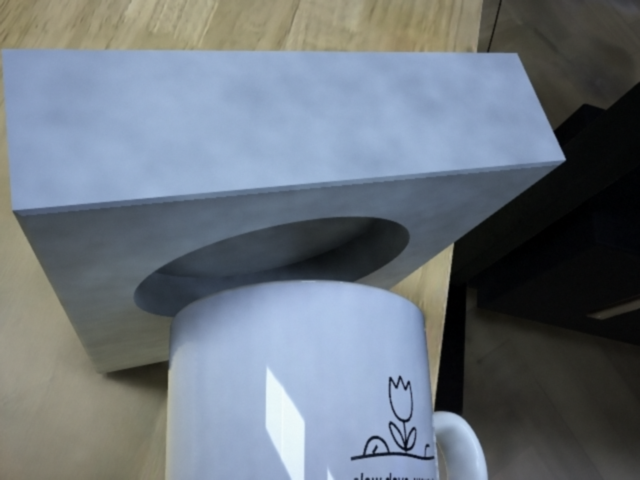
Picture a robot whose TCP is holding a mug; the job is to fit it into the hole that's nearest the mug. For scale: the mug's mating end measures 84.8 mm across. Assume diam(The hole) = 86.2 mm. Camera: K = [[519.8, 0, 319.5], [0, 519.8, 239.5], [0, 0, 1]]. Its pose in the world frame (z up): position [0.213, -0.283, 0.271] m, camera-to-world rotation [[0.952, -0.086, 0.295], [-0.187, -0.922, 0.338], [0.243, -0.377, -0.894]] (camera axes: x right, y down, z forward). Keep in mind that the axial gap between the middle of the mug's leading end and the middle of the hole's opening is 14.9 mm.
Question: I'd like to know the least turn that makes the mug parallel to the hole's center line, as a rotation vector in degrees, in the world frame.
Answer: [7, 0, 14]

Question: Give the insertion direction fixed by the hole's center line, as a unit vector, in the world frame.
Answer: [-0.06, 1.00, 0.00]

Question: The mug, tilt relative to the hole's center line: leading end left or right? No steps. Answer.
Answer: right

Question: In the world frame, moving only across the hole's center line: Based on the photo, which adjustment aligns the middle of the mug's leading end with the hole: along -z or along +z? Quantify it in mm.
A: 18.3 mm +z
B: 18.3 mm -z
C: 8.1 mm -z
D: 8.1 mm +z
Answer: A

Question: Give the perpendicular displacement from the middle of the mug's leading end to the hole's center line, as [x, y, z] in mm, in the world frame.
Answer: [-7.3, -0.5, 18.3]

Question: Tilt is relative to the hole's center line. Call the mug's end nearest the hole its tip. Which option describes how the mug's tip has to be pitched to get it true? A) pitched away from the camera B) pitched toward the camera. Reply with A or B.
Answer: B

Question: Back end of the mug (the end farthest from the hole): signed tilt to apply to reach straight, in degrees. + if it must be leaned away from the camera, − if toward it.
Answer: 10°

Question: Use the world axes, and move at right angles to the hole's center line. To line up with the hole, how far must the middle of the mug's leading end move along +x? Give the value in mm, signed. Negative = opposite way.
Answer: -7.3

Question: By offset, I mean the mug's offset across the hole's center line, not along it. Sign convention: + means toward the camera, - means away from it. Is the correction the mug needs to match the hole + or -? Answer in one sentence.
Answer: The correction is +.

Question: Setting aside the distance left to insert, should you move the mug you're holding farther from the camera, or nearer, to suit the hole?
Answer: Nearer
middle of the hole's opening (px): (277, 275)
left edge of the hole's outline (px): (140, 309)
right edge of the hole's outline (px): (408, 243)
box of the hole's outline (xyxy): [133, 216, 409, 317]
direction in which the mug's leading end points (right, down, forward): [-0.05, -0.87, 0.49]
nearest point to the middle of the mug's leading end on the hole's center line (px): (288, 321)
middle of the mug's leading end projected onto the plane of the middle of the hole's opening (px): (288, 288)
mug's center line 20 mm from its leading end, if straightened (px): (313, 388)
